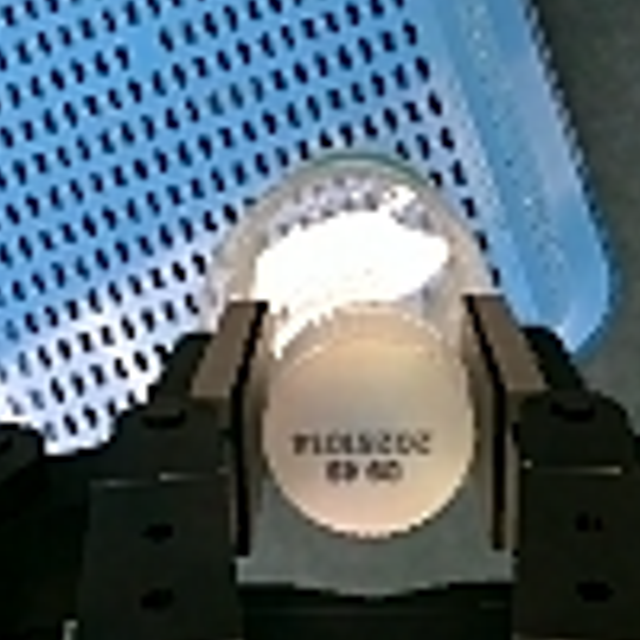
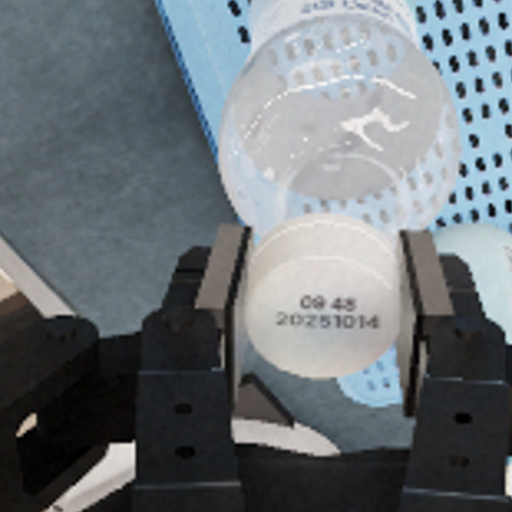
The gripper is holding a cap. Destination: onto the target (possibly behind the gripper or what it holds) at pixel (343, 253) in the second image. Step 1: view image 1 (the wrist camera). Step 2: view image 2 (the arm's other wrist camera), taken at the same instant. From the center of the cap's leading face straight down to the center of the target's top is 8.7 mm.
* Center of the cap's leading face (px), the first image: (368, 399)
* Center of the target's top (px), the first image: (342, 381)
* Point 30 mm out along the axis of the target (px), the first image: (334, 449)
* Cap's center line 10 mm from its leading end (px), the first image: (368, 424)
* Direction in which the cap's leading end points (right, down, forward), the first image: [0.00, -0.15, 0.99]
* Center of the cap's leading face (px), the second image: (323, 277)
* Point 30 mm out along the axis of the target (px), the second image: (347, 350)
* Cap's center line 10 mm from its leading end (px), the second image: (322, 307)
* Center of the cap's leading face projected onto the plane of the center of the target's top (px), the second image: (323, 252)
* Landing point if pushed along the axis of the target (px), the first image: (368, 382)
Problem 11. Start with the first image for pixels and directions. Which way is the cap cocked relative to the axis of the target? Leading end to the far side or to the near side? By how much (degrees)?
Near side, 3°
